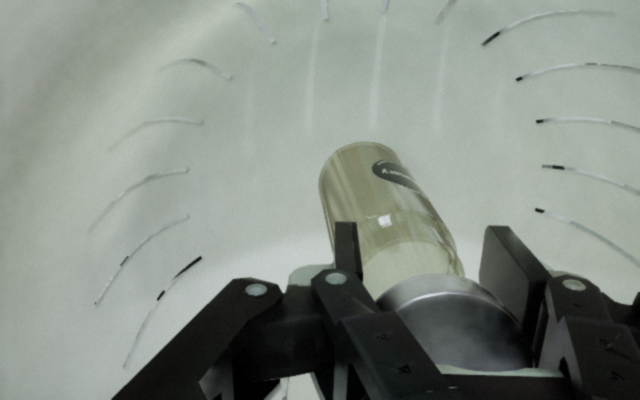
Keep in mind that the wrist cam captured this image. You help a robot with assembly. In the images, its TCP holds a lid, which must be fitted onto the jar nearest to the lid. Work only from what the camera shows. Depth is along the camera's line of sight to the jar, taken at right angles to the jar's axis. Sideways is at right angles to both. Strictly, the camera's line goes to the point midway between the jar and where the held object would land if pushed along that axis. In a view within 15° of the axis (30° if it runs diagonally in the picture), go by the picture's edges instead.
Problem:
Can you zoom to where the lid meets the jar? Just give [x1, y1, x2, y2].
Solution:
[230, 80, 550, 400]
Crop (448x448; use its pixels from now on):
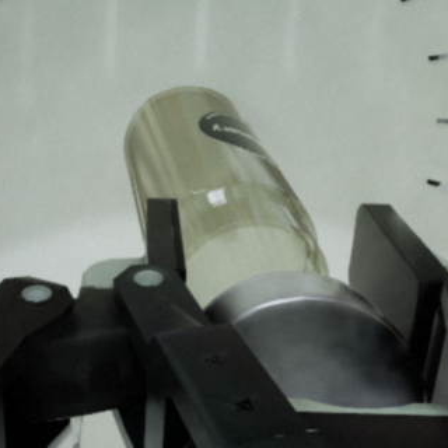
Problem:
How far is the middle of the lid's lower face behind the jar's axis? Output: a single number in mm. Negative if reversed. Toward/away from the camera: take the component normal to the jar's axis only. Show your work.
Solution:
Leading end at (287, 379), jar at (249, 292)
Gap along the axis ≈ 30.5 mm
Pushed straight on, it lands at (248, 290)
Its miss has a component of 2.0 px toward the viewer
Scale that way ≈ 3.46 px/mm
Offset = 2.0 / 3.46 = 0.6 mm
=> -0.6
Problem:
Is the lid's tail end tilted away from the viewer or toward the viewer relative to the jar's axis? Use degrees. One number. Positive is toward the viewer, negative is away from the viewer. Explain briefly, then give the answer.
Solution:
If it were straight, the lid would be seen about 45° from end-on
It's seen about 28° from end-on
Its tail end leans 45 - 28 = 17° toward the viewer, so its leading end points away from the viewer
=> 17
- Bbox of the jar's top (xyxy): [167, 221, 329, 357]
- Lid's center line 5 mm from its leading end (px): (293, 391)
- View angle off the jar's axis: 38°
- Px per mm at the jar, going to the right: 4.3
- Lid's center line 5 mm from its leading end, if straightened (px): (294, 398)
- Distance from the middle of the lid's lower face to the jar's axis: 0.6 mm
